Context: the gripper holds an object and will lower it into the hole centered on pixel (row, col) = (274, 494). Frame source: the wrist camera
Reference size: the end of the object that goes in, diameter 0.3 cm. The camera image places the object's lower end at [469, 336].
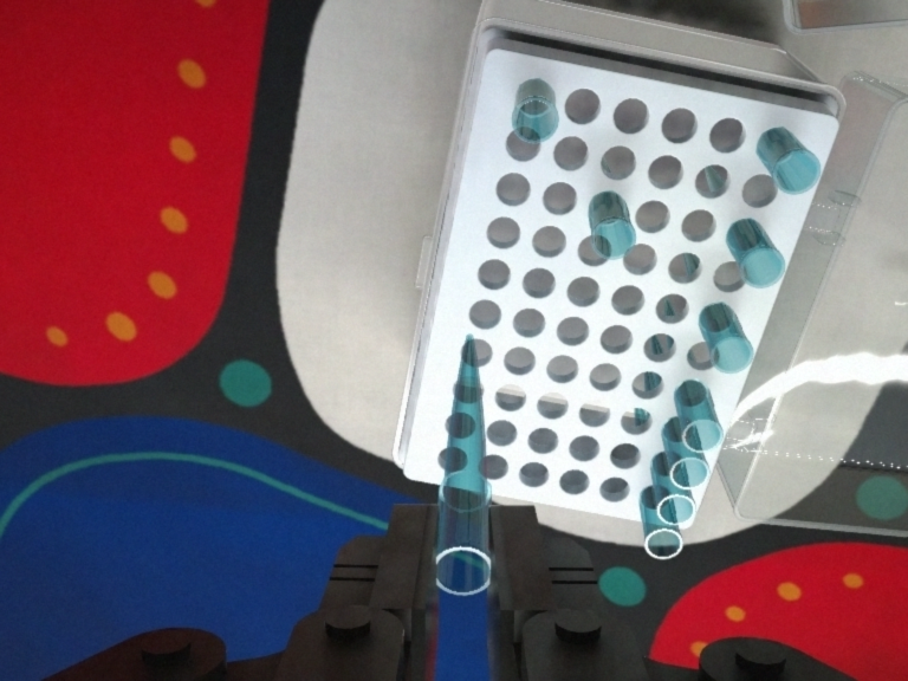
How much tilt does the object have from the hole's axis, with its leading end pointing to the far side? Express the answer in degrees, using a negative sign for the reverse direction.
-0.8

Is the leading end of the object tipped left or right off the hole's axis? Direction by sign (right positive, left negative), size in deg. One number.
-1.4

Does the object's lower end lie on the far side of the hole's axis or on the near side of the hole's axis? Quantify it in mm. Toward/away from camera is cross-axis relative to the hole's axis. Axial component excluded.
0.1 mm to the near side

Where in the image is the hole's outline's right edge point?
[510, 275]

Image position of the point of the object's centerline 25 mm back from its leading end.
[467, 401]

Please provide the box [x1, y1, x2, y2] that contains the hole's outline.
[478, 259, 510, 289]

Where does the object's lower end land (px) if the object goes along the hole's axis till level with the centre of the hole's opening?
[475, 272]

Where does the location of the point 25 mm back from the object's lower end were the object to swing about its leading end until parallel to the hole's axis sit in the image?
[464, 399]
